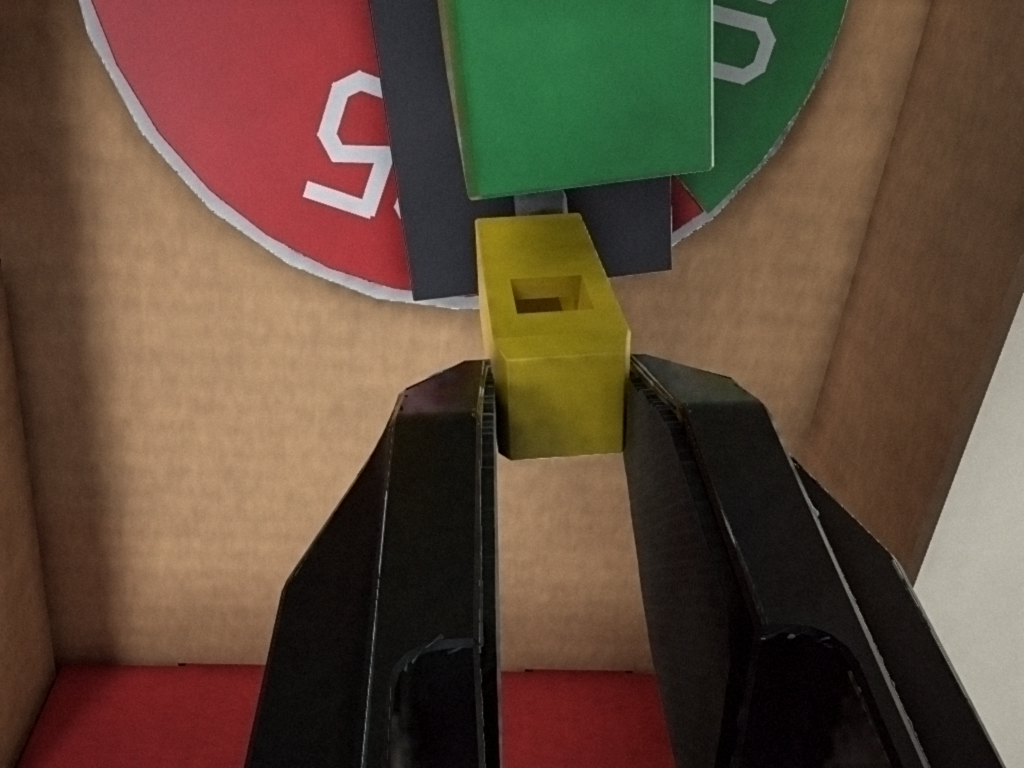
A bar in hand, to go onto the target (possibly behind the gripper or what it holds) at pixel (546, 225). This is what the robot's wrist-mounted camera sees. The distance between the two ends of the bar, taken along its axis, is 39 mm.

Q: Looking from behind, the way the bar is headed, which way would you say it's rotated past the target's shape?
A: Clockwise.
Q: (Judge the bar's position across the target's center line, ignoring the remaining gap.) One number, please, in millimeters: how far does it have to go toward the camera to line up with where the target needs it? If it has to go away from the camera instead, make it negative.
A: +4 mm
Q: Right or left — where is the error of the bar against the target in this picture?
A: Left
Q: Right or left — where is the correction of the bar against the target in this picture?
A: Right
